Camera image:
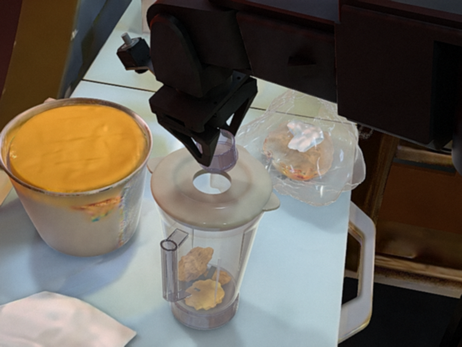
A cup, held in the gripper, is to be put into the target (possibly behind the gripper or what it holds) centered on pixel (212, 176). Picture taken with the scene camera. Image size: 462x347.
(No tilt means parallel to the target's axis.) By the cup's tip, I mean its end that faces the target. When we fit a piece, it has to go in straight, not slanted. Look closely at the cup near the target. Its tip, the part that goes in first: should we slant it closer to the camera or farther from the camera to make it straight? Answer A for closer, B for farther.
A
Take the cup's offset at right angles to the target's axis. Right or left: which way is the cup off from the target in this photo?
It's off to the right.
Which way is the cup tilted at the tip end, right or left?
Right
